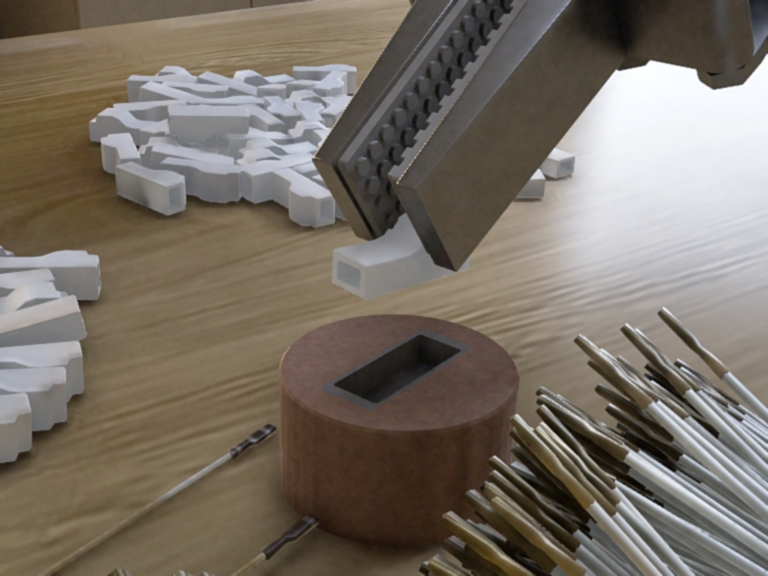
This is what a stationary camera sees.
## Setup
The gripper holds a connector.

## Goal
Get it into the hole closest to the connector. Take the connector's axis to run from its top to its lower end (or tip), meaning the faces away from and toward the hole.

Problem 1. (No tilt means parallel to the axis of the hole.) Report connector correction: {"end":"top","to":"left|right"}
{"end":"top","to":"left"}
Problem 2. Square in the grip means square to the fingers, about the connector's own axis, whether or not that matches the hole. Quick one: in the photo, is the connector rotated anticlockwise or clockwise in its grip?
It's rotated clockwise in its grip.
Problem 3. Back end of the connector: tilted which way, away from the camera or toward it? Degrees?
Away from the camera, 2.7°
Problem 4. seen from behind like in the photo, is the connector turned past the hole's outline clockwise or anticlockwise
clockwise
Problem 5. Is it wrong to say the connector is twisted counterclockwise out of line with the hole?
Yes
